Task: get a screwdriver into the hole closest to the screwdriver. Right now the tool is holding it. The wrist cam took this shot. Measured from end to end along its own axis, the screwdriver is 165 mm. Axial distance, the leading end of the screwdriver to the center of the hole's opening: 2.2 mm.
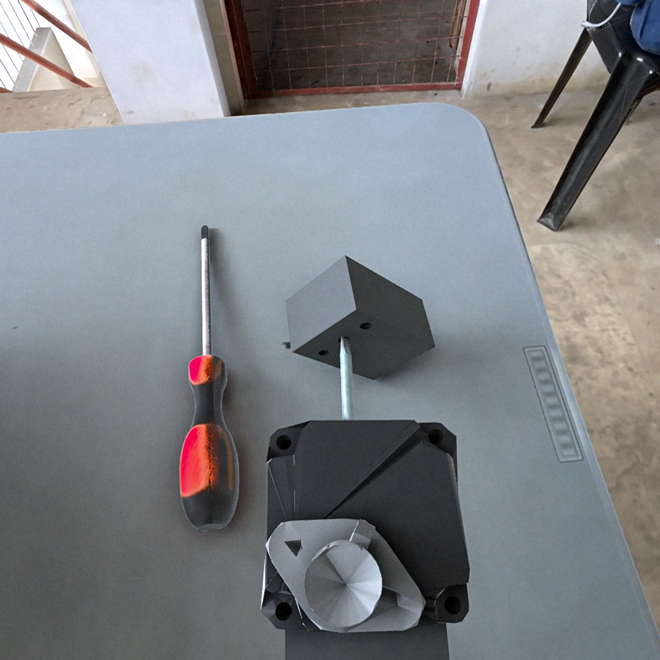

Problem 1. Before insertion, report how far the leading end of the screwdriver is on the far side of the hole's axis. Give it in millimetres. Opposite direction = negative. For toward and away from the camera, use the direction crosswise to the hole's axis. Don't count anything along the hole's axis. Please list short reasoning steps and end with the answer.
Leading end at [345, 338], hole at [344, 339]
Gap along the axis ≈ 2.2 mm
Pushed straight in, it lands at [344, 335]
Its miss has a component of 4.6 px to the near side
Scale that way ≈ 0.95 px/mm
Offset = 4.6 / 0.95 = 4.8 mm
So: -4.8

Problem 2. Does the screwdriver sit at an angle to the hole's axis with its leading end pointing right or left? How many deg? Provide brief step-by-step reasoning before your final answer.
Leading end at [345, 338]
30 mm back along its center line: [347, 385]
If it were straight, that would be at [354, 389]
The difference has a component of 6.3 px left
At about 2.02 px/mm, that's 6.3 / 2.02 = 3.1 mm
Its tail end leans asin(3.1 / 30) = 6° that way, so its leading end points right
So: Right, 6°

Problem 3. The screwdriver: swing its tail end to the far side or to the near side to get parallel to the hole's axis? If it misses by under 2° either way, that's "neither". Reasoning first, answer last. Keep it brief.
If it were straight, the screwdriver would be seen about 60° from end-on
It's seen about 49° from end-on
Its tail end leans 60 - 49 = 11° to the near side, so its leading end points to the far side
So: Far side

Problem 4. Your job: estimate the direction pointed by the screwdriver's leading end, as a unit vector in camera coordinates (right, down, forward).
[-0.03, -0.78, 0.62]

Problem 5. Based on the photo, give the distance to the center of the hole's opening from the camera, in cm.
26.6 cm
